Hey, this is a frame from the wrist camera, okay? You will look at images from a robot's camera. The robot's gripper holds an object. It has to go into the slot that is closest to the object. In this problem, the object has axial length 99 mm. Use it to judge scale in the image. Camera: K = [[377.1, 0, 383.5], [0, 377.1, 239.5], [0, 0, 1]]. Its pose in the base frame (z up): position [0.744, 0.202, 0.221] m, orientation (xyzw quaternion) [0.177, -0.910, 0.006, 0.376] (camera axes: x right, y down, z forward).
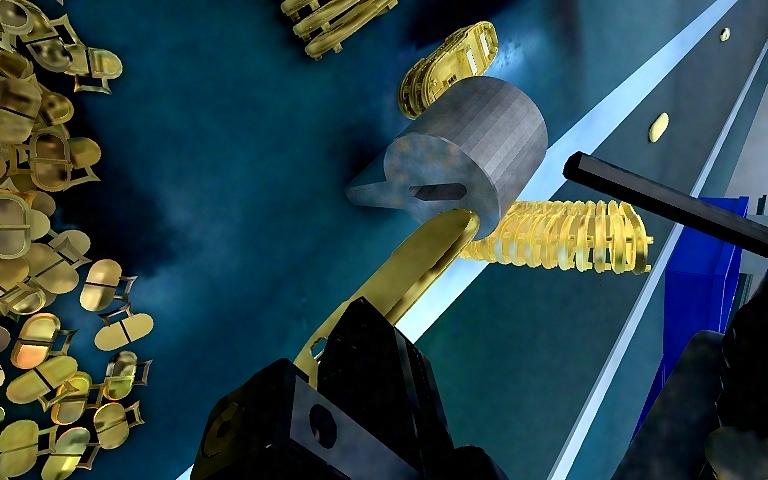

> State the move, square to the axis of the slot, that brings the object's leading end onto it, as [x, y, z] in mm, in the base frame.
[6.6, -3.6, -14.8]
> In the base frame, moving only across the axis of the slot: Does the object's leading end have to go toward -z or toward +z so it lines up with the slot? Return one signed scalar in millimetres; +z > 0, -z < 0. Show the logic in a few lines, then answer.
Move to the right ≈ -15.4 mm, along [-0.66, 0.36, 0.66]
Move further from the camera ≈ 6.1 mm, along [-0.58, 0.32, -0.75]
z: -15.4 × 0.66 + 6.1 × -0.75 = -14.7 mm
Answer: -14.7
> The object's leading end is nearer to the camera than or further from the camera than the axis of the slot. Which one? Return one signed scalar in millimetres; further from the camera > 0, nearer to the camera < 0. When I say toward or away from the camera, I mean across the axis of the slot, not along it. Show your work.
Leading end at [466, 211], slot at [437, 192]
Gap along the axis ≈ 2.8 mm
Pushed straight in, it lands at [469, 207]
Its miss has a component of 8.6 px nearer to the camera
Scale that way ≈ 1.4 px/mm
Offset = 8.6 / 1.4 = 6.1 mm
Answer: -6.1
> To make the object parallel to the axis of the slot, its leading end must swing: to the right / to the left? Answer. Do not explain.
left
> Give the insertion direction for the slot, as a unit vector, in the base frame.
[-0.48, -0.88, 0.00]
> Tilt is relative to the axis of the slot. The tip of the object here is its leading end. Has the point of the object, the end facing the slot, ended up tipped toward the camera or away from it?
Toward the camera
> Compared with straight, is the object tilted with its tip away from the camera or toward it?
It's tilted with its tip toward the camera.
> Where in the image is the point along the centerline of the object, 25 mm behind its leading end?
[429, 250]
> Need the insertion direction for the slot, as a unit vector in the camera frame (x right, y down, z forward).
[0.59, -0.67, 0.45]
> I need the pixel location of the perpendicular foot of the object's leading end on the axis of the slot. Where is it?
[433, 196]
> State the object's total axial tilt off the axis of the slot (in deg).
11
